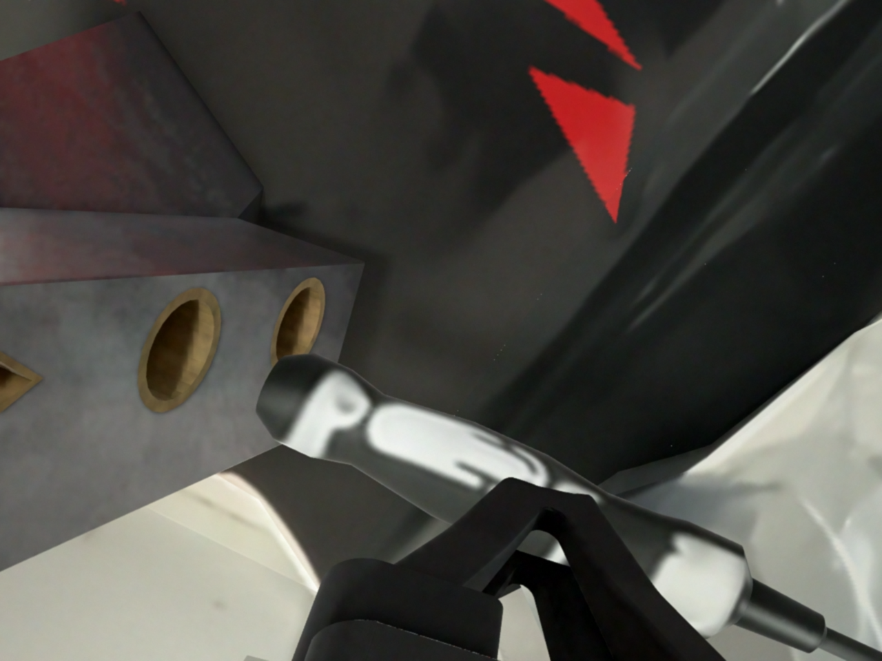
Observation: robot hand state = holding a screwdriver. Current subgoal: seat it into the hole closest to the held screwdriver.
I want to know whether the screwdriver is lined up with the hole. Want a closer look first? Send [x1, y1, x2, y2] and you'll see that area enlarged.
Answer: [20, 80, 570, 630]
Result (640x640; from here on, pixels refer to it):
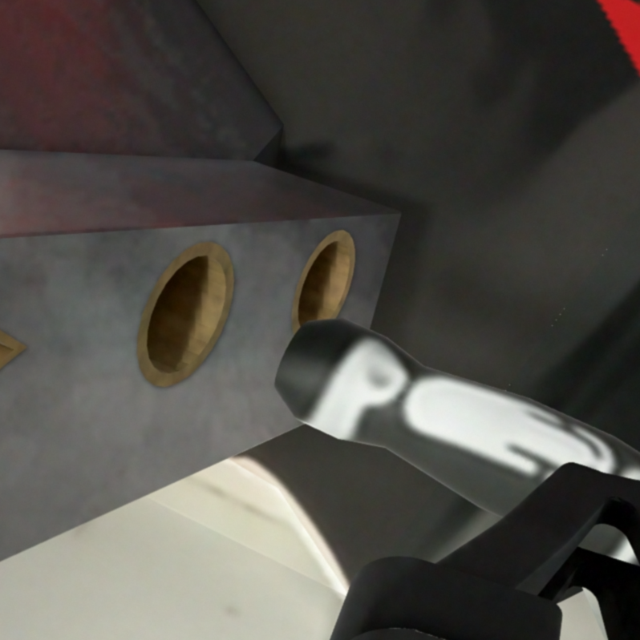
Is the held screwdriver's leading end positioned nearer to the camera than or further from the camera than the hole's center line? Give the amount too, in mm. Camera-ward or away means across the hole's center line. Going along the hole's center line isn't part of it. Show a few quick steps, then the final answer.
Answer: Leading end at (293, 355), hole at (188, 314)
Gap along the axis ≈ 18.4 mm
Pushed straight in, it lands at (208, 322)
Its miss has a component of 21.6 px further from the camera
Scale that way ≈ 2.81 px/mm
Offset = 21.6 / 2.81 = 7.7 mm
Final answer: Further, 7.7 mm
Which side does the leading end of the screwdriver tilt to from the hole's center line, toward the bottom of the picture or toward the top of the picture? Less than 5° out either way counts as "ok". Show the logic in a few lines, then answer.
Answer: Leading end at (293, 355)
30 mm back along its center line: (444, 424)
If it were straight, that would be at (442, 414)
The difference has a component of 9.0 px toward the bottom of the picture
At about 5.76 px/mm, that's 9.0 / 5.76 = 1.6 mm
Its back end leans asin(1.6 / 30) = 3° that way, so its leading end points toward the top of the picture
Final answer: ok
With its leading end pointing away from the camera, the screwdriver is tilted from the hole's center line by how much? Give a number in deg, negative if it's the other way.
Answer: -10
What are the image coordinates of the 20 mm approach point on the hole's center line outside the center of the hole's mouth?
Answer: (284, 352)
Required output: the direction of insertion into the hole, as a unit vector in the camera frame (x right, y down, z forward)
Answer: [-0.91, -0.32, 0.27]
